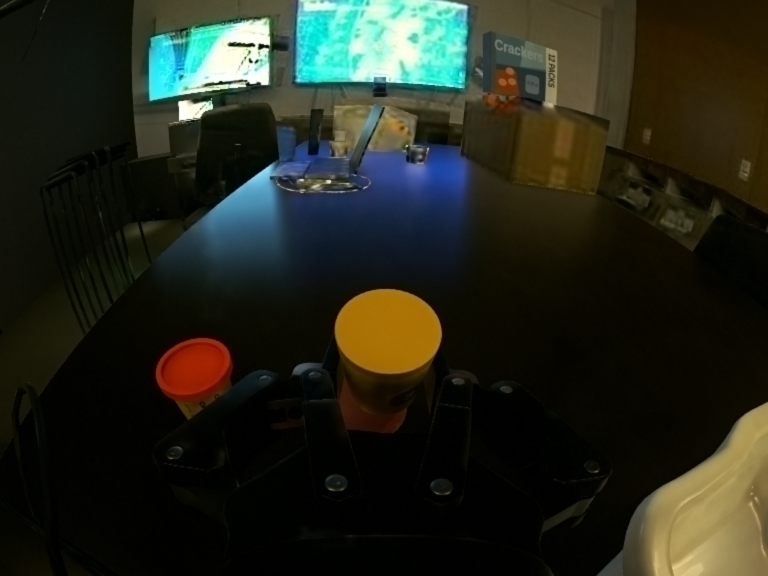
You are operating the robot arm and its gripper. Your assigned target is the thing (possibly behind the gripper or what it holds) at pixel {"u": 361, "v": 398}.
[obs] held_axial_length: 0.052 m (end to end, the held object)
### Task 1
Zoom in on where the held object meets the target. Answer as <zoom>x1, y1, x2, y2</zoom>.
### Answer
<zoom>310, 260, 510, 460</zoom>
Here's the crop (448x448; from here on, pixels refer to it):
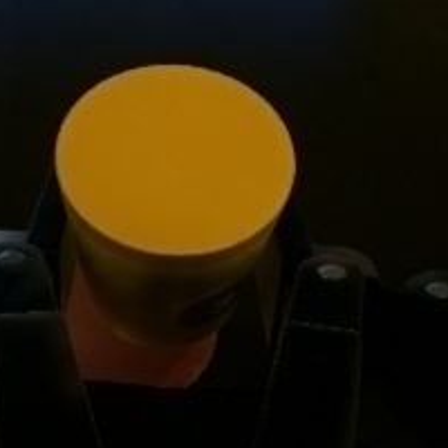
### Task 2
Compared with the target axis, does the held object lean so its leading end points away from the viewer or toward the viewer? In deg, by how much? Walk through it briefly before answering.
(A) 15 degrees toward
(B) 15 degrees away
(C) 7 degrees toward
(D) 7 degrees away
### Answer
If it were straight, the held object would be seen about 43° from end-on
It's seen about 28° from end-on
Its top leans 43 - 28 = 15° toward the viewer, so its leading end points away from the viewer
Answer: B
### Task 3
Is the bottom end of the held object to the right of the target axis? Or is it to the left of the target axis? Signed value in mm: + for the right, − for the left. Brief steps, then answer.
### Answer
Leading end at [163, 280], target at [114, 309]
Gap along the axis ≈ 13.7 mm
Pushed straight in, it lands at [160, 315]
Its miss has a component of 46.7 px to the right
Scale that way ≈ 3.88 px/mm
Offset = 46.7 / 3.88 = 12.0 mm
Answer: 12.0
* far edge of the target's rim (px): [118, 247]
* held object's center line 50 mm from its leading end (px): [175, 157]
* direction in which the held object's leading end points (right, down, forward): [-0.05, 0.70, 0.71]
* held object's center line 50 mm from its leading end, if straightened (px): [174, 113]
